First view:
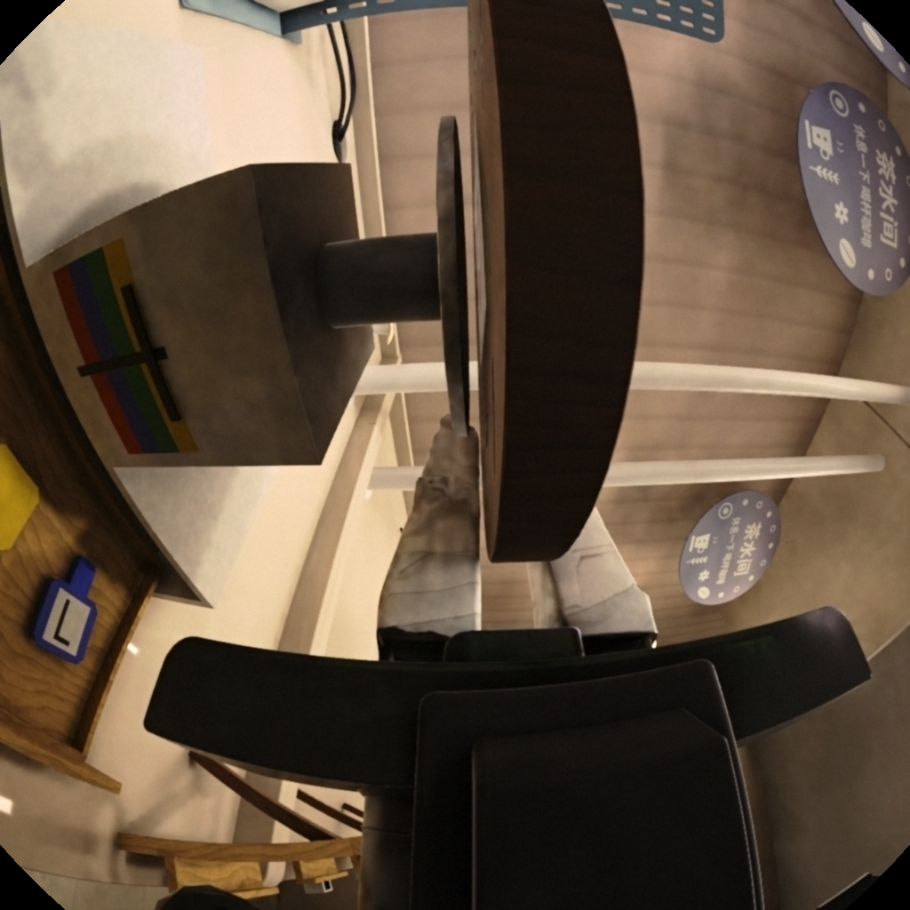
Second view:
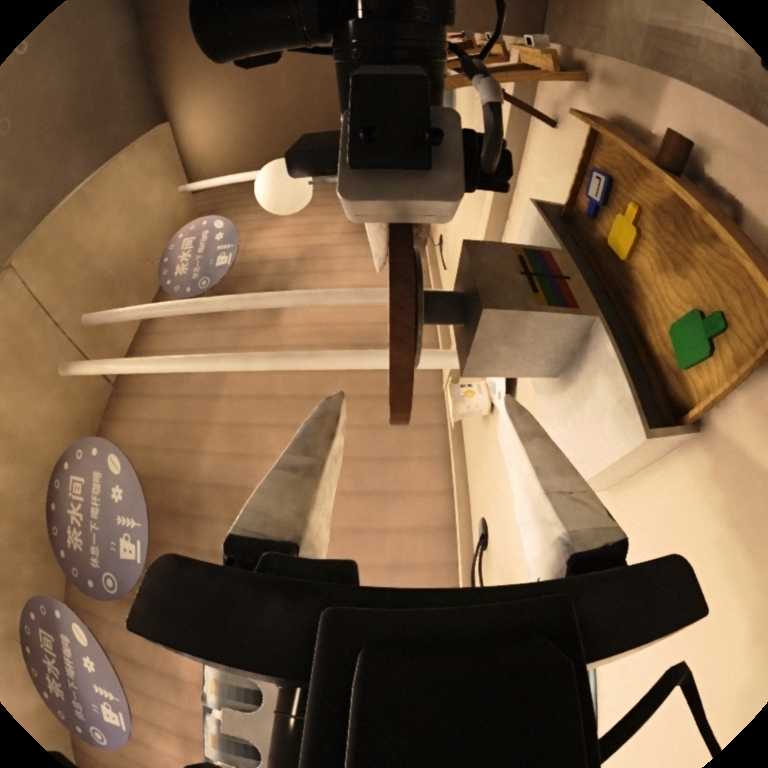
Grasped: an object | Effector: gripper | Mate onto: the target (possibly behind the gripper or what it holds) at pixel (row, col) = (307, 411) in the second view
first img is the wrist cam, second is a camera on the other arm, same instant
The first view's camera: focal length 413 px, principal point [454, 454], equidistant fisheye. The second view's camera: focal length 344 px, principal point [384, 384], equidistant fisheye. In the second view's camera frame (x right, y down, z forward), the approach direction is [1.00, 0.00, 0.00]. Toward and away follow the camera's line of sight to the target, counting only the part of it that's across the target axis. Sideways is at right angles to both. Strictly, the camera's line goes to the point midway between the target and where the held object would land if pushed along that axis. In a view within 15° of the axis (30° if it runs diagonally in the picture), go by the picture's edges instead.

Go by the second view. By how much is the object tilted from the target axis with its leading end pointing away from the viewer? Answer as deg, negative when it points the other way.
-1
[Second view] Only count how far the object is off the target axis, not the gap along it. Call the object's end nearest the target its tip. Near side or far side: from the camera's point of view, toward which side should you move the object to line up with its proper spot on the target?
Far side
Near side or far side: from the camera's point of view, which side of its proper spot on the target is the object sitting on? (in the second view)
Near side
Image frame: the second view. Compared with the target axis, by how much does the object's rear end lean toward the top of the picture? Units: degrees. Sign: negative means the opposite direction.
0
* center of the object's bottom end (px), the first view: [478, 250]
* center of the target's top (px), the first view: [464, 276]
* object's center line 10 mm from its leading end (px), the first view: [521, 250]
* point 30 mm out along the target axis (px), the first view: [586, 277]
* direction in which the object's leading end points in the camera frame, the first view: [-1.00, 0.02, 0.04]
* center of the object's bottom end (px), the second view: [406, 312]
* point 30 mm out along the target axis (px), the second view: [363, 307]
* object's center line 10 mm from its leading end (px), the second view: [390, 312]
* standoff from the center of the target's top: 3.6 mm
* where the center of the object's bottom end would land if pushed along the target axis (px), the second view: [412, 312]
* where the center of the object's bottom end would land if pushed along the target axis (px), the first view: [463, 251]
